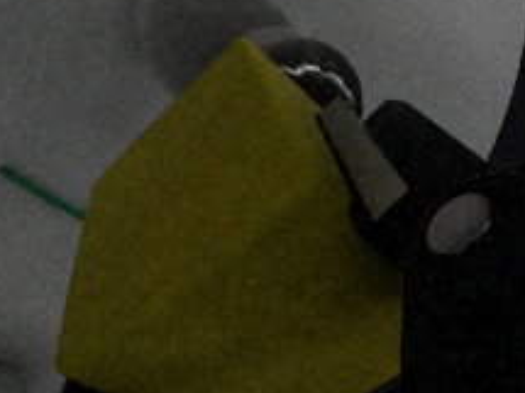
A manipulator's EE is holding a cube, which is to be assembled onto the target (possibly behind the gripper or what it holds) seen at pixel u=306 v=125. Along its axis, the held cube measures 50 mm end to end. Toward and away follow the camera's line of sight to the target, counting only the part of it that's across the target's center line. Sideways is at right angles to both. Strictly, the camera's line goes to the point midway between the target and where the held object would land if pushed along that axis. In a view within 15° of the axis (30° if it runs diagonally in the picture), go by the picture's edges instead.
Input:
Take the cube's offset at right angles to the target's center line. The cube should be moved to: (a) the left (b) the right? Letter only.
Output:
b

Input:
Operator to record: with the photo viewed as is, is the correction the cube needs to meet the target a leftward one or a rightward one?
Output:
Rightward

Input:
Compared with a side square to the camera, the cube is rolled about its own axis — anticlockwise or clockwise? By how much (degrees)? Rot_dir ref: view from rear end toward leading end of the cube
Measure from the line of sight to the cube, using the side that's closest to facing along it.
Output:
33.6 degrees anticlockwise

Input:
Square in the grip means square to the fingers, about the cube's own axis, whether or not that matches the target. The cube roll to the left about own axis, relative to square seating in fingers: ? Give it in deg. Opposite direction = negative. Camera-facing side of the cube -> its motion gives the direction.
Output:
1.8

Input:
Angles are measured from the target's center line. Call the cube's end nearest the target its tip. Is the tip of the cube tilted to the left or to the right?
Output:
The tip is tilted to the right.

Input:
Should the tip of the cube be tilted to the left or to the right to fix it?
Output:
The tip should be tilted to the left.
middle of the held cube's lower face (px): (240, 176)
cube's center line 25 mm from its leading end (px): (259, 250)
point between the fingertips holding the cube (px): (249, 229)
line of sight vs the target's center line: 33.6 degrees
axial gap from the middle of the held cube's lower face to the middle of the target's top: 10 mm
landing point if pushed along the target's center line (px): (229, 157)
